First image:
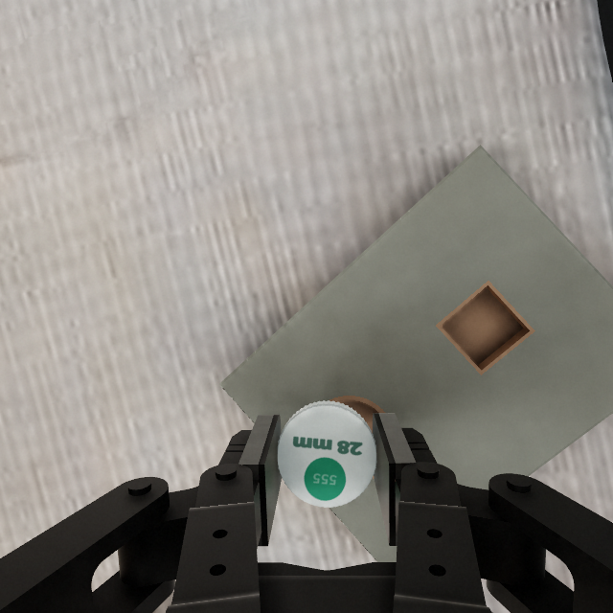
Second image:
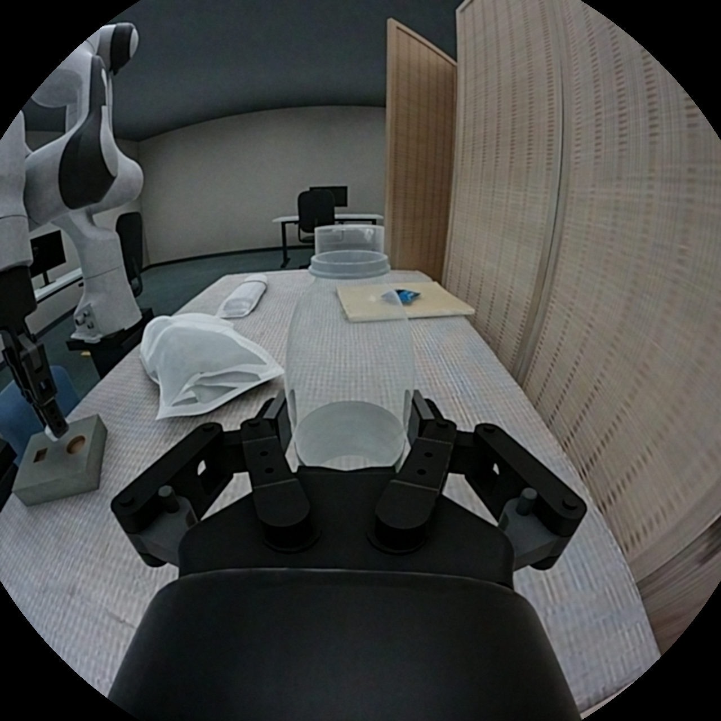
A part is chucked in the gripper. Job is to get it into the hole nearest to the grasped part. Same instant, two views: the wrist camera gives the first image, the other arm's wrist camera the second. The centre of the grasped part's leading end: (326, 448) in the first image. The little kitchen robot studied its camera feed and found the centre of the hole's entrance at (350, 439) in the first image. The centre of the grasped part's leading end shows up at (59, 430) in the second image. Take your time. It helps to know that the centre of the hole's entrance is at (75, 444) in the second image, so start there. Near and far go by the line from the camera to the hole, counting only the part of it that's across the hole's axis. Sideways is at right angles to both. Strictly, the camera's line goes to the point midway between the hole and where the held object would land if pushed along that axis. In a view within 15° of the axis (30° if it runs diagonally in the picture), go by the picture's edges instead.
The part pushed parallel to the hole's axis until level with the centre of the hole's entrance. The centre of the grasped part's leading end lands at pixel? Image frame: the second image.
(73, 450)

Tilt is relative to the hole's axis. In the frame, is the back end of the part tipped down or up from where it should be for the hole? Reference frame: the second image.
down

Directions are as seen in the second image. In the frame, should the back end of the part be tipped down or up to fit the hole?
up

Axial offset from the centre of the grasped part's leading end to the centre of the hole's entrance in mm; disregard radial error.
31.9 mm

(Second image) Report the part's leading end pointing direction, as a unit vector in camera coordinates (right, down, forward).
[0.14, 0.71, 0.69]

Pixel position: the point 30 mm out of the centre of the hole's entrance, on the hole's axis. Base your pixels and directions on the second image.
(63, 425)

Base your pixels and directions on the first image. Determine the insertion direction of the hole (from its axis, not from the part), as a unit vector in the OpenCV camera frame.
[0.15, -0.09, 0.99]

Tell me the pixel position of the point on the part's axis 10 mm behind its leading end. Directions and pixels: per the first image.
(326, 452)

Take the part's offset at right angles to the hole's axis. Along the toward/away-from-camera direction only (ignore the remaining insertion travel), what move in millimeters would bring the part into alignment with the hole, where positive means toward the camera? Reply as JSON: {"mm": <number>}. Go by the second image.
{"mm": -7.4}

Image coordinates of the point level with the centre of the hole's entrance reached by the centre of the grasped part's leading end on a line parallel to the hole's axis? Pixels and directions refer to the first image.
(335, 417)

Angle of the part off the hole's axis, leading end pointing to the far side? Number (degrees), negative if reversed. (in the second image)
-3
